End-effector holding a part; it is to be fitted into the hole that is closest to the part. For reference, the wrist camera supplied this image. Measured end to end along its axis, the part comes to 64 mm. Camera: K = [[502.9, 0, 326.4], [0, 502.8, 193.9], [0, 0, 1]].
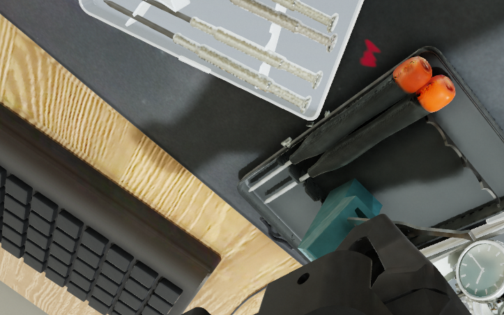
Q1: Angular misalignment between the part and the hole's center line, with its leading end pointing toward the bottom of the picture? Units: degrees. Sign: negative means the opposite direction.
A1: -5
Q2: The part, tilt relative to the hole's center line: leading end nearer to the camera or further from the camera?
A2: Nearer
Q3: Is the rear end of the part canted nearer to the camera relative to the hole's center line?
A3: No
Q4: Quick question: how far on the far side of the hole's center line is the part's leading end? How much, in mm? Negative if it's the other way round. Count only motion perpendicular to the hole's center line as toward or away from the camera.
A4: -5.5
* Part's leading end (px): (351, 223)
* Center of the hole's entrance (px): (362, 216)
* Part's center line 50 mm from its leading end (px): (439, 232)
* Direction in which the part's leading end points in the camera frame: [-0.52, -0.01, 0.85]
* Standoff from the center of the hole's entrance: 1.4 mm
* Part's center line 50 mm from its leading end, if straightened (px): (407, 221)
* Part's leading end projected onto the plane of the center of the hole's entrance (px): (349, 224)
